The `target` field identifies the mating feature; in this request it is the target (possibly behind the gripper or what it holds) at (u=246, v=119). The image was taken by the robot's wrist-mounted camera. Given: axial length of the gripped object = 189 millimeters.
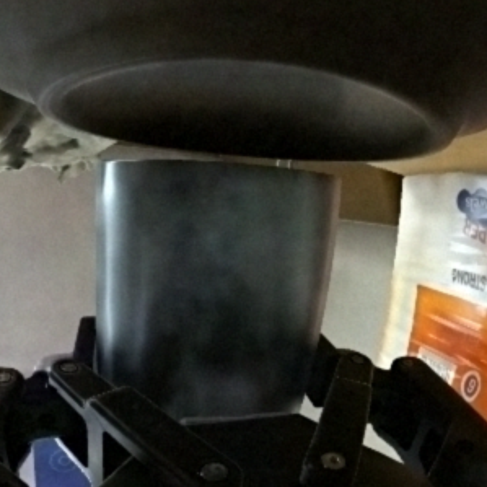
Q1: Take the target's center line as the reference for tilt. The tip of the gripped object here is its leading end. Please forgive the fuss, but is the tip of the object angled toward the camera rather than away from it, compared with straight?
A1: Yes
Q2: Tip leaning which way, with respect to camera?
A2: Toward the camera.
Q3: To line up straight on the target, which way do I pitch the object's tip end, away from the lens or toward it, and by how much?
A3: Away from the lens, 4.7°
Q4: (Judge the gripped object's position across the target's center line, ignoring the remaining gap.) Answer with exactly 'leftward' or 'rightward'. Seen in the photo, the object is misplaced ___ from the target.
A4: leftward
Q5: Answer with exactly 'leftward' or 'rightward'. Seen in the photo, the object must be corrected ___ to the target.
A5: rightward
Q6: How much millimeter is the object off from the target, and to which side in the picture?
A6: 7 mm to the left
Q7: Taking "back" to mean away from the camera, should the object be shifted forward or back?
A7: forward
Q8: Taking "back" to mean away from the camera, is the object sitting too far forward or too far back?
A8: too far back
